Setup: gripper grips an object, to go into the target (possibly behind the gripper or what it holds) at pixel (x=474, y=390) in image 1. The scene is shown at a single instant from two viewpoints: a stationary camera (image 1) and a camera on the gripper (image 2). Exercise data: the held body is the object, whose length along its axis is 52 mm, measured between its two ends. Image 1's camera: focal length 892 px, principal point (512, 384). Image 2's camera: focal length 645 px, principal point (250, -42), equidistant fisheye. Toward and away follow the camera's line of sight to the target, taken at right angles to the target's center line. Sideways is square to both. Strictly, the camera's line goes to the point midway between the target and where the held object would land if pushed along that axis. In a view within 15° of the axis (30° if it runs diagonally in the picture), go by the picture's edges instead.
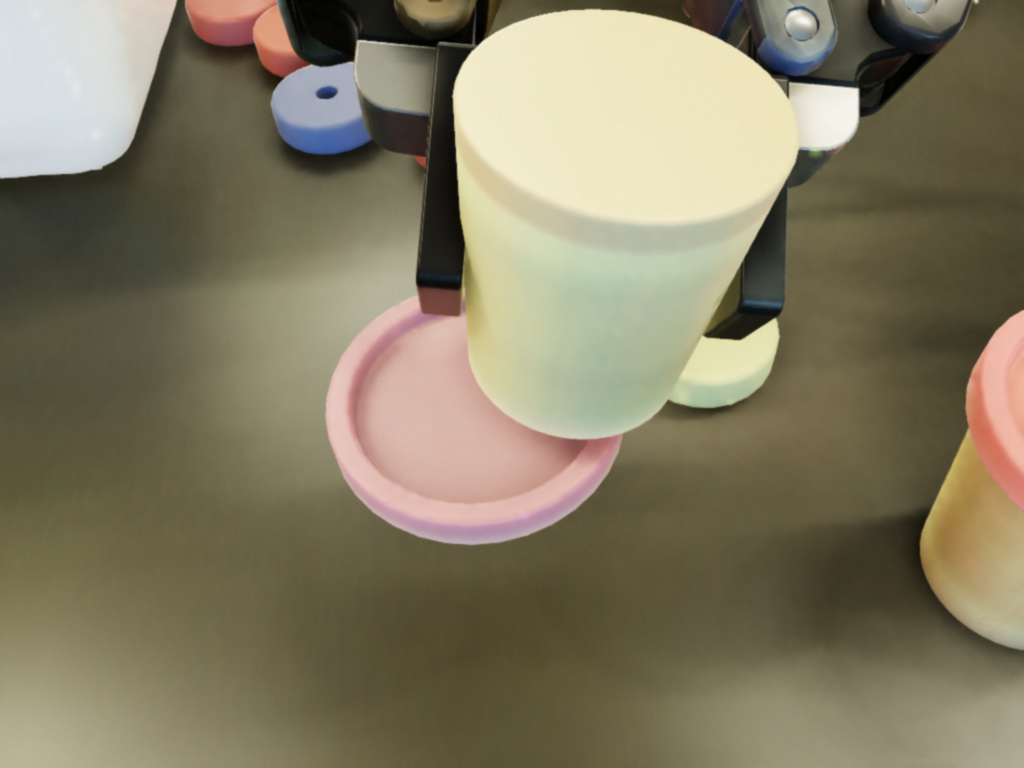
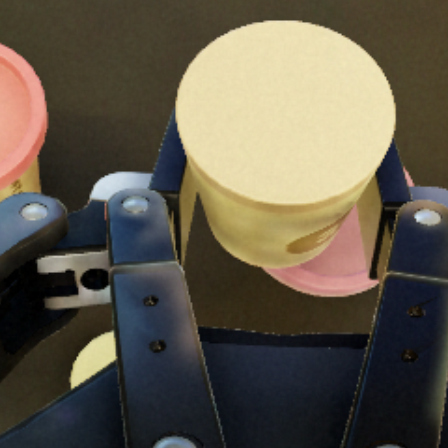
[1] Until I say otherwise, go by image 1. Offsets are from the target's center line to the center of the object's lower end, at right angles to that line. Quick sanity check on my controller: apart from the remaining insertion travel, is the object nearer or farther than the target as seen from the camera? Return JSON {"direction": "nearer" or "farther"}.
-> {"direction": "farther"}
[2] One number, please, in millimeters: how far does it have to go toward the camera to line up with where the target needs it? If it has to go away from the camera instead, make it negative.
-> +3.6 mm
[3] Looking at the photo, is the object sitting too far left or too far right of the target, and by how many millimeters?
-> Too far right, 18.0 mm
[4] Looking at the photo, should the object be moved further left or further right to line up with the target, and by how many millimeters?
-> Further left, 18.0 mm
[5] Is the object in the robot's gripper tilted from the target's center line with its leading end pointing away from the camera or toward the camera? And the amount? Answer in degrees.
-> 0°
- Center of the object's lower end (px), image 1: (572, 353)
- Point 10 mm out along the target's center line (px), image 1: (470, 355)
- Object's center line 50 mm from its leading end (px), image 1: (624, 117)
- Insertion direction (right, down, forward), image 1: [0.05, 0.60, 0.80]
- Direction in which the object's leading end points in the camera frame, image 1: [-0.08, 0.60, 0.79]
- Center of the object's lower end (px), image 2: (274, 205)
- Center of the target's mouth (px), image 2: (332, 201)
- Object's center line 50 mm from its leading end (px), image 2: (285, 109)
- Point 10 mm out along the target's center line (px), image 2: (341, 186)
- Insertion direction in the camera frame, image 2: [-0.15, 0.71, 0.69]
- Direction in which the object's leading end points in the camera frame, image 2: [-0.02, 0.72, 0.70]
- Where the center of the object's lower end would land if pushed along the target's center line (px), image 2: (271, 211)
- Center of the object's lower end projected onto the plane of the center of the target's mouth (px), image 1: (572, 368)
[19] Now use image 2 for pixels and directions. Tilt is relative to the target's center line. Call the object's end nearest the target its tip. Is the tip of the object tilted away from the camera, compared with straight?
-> Yes
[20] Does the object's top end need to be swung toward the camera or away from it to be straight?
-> The top end needs to be swung away from the camera.
